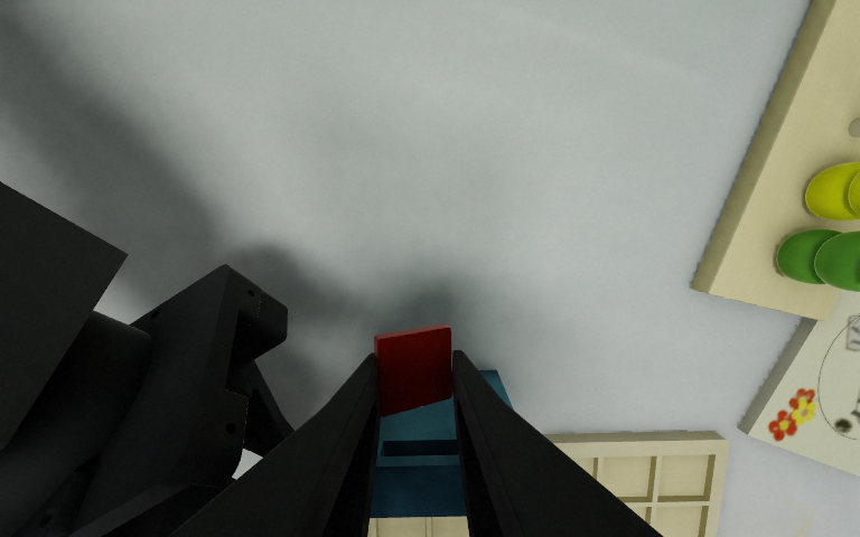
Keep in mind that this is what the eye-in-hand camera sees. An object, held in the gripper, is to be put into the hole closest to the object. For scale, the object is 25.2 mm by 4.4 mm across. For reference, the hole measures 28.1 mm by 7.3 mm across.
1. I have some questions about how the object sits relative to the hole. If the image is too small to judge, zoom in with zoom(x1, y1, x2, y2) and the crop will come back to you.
zoom(280, 310, 490, 520)
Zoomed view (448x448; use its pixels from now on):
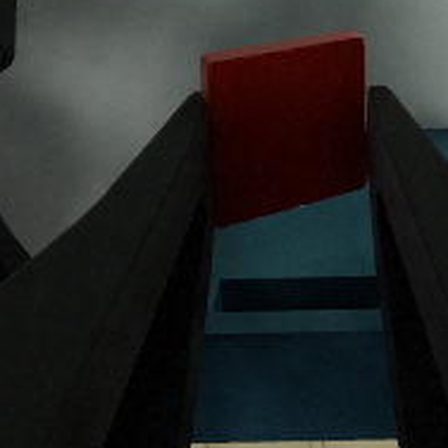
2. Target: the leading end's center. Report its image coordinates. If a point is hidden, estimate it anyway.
(289, 202)
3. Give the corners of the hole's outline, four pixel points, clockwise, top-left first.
(219, 279), (389, 275), (394, 308), (212, 312)
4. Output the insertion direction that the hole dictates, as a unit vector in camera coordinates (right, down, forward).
[0.03, 0.99, 0.16]
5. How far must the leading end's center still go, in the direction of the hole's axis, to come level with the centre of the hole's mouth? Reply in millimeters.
16.1 mm
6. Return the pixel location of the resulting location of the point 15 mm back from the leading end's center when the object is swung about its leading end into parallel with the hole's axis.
(286, 111)
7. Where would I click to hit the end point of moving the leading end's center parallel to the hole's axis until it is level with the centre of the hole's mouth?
(293, 295)
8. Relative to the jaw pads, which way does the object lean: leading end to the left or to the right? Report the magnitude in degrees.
0°
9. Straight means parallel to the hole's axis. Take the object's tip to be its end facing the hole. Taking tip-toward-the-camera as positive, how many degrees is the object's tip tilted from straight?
2 degrees
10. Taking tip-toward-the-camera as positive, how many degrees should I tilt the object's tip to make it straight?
-2 degrees
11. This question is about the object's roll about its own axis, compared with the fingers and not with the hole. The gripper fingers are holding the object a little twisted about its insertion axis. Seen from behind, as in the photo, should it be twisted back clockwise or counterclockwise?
Clockwise
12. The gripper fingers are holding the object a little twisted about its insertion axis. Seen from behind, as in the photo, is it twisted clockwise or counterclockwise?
Counterclockwise
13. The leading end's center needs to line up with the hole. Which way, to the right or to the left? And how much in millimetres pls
Right, 1.6 mm
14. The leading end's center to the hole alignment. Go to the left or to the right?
Right
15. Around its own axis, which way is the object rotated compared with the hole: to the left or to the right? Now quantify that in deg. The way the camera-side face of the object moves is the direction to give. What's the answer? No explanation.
Right, 26°
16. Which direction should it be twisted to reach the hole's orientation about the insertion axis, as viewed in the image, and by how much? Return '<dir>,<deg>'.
clockwise,26
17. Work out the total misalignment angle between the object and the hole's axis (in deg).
2°
